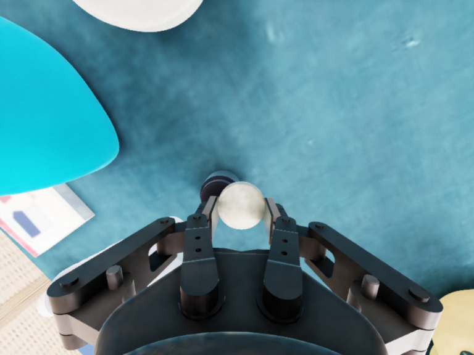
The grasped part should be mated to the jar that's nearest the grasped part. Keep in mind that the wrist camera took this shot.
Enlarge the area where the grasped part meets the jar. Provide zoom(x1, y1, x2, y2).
zoom(180, 150, 310, 280)
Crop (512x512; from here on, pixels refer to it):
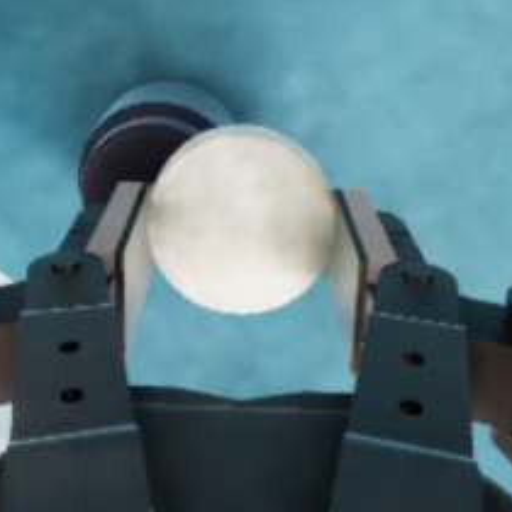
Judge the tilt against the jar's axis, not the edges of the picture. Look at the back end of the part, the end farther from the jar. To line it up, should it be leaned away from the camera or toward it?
Away
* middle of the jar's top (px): [152, 197]
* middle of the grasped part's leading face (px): [241, 210]
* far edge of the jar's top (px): [142, 263]
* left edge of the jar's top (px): [79, 184]
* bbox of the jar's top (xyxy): [80, 127, 226, 263]
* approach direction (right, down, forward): [0.03, -0.27, 0.96]
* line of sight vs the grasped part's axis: 18.8 deg
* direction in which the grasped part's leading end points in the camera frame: [0.03, -0.19, 0.98]
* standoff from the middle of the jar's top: 5.4 mm
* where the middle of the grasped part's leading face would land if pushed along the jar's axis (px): [241, 201]
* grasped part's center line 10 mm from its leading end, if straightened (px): [240, 230]
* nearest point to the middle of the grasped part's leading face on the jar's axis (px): [149, 206]
